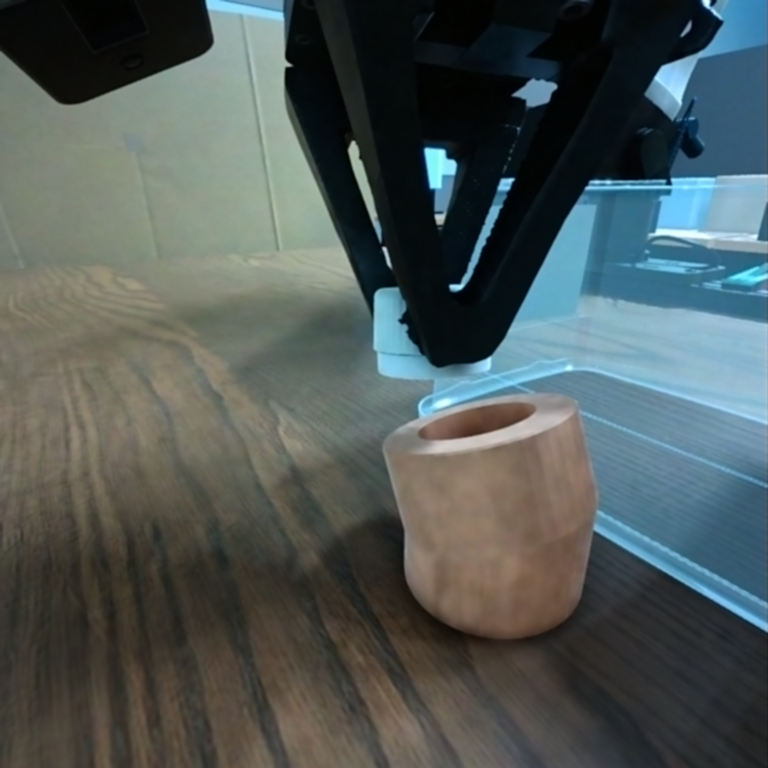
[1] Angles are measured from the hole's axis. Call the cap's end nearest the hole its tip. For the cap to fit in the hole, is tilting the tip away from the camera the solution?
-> No
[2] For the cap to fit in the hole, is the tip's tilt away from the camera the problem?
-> Yes
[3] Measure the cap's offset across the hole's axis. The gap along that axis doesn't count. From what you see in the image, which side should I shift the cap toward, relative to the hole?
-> The right
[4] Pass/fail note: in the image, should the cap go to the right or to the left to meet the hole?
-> To the right
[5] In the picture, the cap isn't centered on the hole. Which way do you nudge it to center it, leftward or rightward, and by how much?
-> Rightward, 7.3 mm
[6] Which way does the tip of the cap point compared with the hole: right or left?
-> Left
